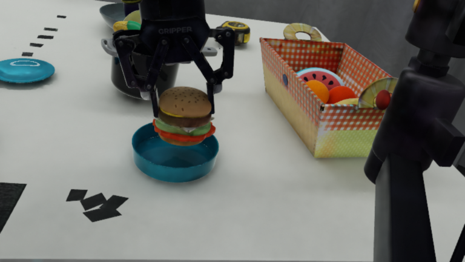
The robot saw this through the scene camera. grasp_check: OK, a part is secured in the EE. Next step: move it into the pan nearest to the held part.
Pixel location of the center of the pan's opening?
[176, 142]
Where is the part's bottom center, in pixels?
[181, 136]
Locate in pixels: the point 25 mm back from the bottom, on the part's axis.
[183, 118]
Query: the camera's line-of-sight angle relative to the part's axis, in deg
63
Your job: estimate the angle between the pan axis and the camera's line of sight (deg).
57
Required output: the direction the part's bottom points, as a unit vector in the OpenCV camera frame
[-0.15, 0.89, 0.43]
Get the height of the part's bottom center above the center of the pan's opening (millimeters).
9
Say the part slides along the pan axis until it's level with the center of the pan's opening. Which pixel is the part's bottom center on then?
[180, 141]
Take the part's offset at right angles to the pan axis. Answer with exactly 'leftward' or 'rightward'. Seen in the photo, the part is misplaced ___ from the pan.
rightward
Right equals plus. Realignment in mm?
-6 mm
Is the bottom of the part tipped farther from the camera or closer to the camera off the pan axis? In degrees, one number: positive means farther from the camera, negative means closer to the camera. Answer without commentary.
-5
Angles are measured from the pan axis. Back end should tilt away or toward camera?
toward
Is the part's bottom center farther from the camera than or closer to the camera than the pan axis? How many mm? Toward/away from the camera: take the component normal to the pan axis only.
Unclear from this view: somewhere between 6 mm closer and 4 mm farther. A closer look or another angle would help.
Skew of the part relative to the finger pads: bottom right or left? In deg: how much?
13 degrees left
